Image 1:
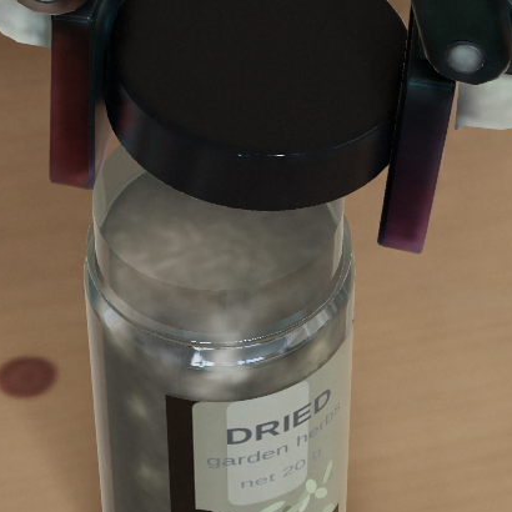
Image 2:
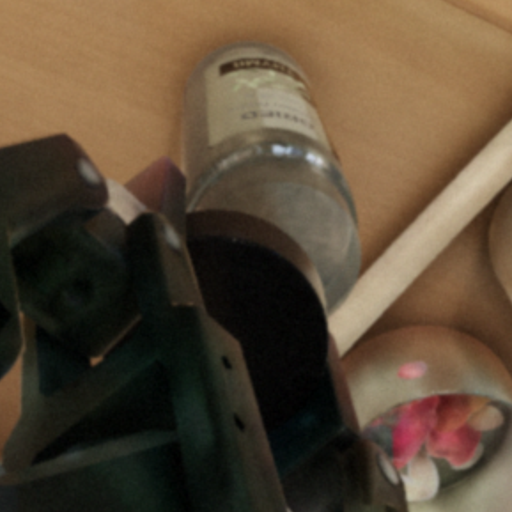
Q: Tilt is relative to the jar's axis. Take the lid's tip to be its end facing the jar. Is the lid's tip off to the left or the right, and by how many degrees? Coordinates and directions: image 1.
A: The left, 5.3°
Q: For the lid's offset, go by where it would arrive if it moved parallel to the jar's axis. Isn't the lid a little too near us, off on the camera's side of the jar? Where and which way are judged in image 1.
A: No
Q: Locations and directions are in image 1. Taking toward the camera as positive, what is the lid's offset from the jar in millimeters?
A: -13 mm
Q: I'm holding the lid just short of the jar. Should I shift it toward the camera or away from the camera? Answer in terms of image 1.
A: I should shift it toward the camera.
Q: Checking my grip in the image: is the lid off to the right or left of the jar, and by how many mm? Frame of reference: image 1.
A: Right, 6 mm
